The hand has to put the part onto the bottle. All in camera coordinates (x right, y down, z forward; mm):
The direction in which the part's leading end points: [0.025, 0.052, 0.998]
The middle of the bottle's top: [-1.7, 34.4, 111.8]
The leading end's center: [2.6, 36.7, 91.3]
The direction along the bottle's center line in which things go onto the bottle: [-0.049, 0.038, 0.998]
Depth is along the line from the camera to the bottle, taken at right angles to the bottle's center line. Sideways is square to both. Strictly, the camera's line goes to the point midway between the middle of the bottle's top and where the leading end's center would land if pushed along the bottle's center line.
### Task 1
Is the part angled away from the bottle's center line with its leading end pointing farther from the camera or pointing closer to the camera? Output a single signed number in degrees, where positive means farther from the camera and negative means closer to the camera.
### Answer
2

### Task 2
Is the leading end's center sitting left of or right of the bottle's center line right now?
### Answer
right

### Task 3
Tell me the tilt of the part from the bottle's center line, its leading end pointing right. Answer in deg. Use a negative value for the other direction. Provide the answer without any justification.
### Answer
4

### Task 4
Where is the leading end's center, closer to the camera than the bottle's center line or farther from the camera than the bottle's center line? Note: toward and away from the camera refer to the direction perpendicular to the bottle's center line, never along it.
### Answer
farther
